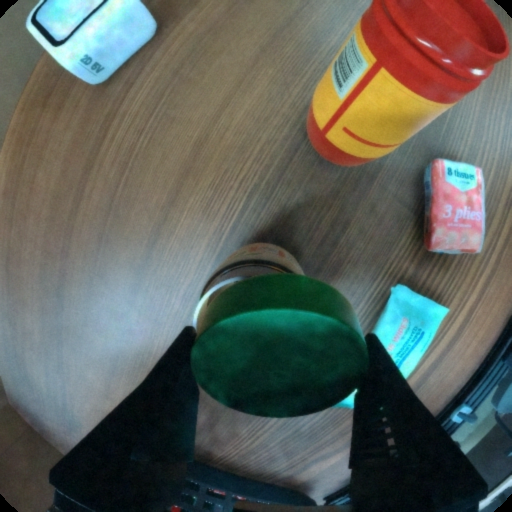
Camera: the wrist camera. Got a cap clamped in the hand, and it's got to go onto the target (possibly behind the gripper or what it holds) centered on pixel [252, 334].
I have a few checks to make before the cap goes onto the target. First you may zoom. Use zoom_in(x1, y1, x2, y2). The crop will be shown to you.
zoom_in(150, 210, 440, 500)
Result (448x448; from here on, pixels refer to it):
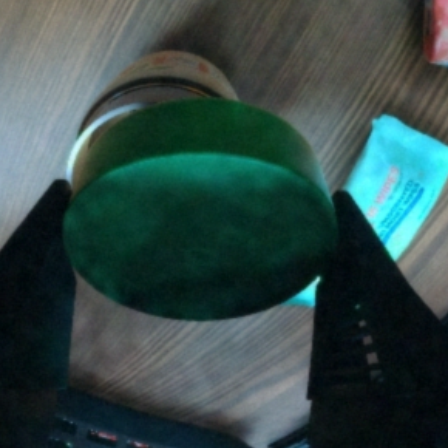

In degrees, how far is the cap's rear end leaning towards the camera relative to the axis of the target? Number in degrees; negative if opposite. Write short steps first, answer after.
Leading end at (200, 203)
10 mm back along its center line: (200, 230)
If it were straight, that would be at (201, 224)
The difference has a component of 7.6 px away from the camera
At about 3.17 px/mm, that's 7.6 / 3.17 = 2.4 mm
Its rear end leans asin(2.4 / 10) = 14° that way, so its leading end points towards the camera
=> -14

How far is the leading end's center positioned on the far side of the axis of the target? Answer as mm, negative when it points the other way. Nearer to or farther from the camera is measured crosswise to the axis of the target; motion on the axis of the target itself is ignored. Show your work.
Leading end at (200, 203), target at (158, 192)
Gap along the axis ≈ 11.9 mm
Pushed straight on, it lands at (200, 183)
Its miss has a component of 12.5 px towards the camera
Scale that way ≈ 2.82 px/mm
Offset = 12.5 / 2.82 = 4.4 mm
=> -4.4

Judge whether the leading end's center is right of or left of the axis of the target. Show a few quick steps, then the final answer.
Leading end at (200, 203), target at (158, 192)
Gap along the axis ≈ 11.9 mm
Pushed straight on, it lands at (200, 183)
Its miss has a component of 40.9 px right
Scale that way ≈ 3.28 px/mm
Offset = 40.9 / 3.28 = 12.5 mm
=> right

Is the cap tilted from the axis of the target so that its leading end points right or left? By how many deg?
0°

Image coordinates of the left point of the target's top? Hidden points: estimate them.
(66, 182)

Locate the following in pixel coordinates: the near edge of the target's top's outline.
(163, 101)

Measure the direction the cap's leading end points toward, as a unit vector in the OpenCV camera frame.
[0.09, -0.42, 0.90]

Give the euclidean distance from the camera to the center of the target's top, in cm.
11.7 cm

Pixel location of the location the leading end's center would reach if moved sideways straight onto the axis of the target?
(154, 213)
